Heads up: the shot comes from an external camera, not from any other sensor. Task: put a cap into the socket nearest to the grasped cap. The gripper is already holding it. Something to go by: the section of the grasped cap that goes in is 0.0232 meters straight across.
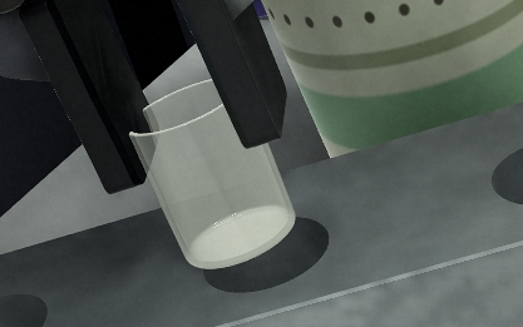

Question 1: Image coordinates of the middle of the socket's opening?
(265, 253)
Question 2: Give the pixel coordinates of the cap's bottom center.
(241, 238)
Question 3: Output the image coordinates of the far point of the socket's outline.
(254, 223)
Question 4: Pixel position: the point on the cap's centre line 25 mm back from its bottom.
(192, 123)
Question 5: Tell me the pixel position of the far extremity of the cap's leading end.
(235, 217)
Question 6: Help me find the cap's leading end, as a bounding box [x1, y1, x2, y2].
[187, 208, 297, 271]
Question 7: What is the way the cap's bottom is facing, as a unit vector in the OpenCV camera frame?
[0.36, 0.87, 0.34]
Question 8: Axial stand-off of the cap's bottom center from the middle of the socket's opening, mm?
2.0 mm
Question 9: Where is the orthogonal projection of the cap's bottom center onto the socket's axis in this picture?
(262, 244)
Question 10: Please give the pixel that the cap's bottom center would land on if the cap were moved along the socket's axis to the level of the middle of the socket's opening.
(244, 247)
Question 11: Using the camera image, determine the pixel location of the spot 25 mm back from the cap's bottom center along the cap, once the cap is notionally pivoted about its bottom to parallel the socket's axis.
(201, 125)
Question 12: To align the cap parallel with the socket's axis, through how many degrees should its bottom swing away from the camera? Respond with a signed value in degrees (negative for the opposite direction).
6.0
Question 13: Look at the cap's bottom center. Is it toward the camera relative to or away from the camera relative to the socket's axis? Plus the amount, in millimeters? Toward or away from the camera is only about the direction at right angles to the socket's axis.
Away, 4.7 mm
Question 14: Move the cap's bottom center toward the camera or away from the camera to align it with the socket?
Toward
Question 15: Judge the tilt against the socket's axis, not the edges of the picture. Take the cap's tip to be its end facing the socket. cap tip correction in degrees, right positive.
-3.4
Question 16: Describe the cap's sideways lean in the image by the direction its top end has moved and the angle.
Left, 3.4°
